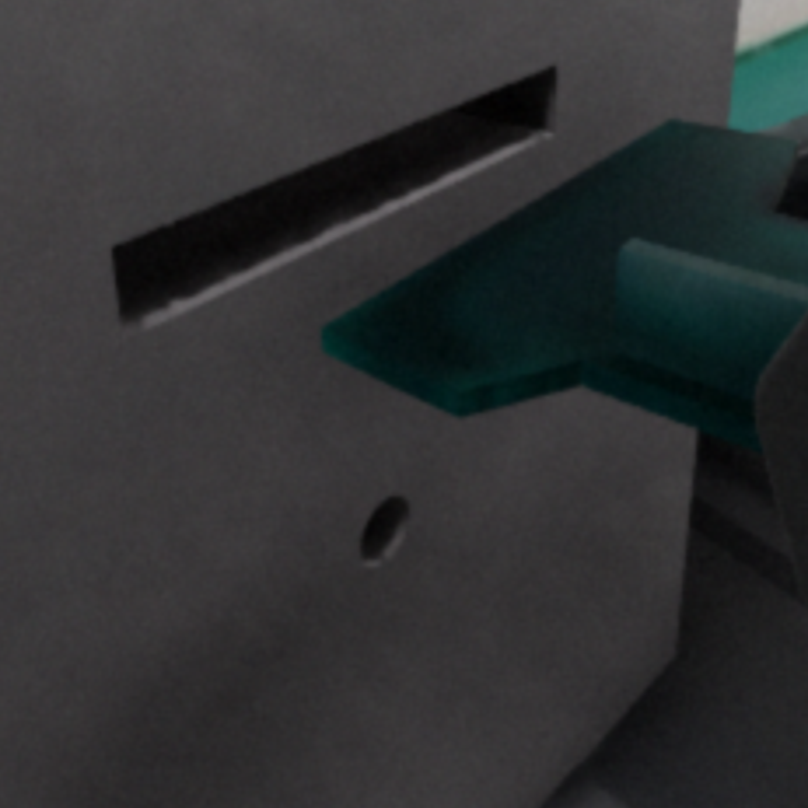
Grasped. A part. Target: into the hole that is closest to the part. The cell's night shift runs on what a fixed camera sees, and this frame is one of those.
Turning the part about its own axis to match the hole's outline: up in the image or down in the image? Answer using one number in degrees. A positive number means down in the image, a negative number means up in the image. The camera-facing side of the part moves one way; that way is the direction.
-3
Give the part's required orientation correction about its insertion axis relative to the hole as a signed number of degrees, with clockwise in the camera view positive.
3°
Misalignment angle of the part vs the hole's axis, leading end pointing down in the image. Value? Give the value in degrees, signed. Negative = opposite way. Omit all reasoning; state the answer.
-1
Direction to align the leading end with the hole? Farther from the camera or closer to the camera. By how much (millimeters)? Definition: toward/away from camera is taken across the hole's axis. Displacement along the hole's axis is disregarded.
8.3 mm closer
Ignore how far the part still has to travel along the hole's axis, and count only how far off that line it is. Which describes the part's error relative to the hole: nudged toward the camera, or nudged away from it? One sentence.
It's nudged away from the camera.
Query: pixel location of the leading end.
[515, 216]
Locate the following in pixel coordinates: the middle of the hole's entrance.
[376, 179]
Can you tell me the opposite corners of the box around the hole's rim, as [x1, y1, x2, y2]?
[111, 64, 557, 341]
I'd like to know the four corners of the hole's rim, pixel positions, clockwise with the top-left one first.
[111, 247], [557, 64], [554, 133], [122, 341]
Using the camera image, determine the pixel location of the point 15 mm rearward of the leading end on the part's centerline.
[693, 269]
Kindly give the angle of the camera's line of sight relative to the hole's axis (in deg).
52
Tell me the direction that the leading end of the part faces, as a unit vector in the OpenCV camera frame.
[-0.68, -0.24, 0.69]
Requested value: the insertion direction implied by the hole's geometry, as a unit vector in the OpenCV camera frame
[-0.67, -0.22, 0.71]
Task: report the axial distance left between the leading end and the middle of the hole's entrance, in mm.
8.5
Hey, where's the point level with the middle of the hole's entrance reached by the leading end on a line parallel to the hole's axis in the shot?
[433, 192]
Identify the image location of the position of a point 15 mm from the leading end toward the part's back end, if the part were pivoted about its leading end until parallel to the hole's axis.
[692, 267]
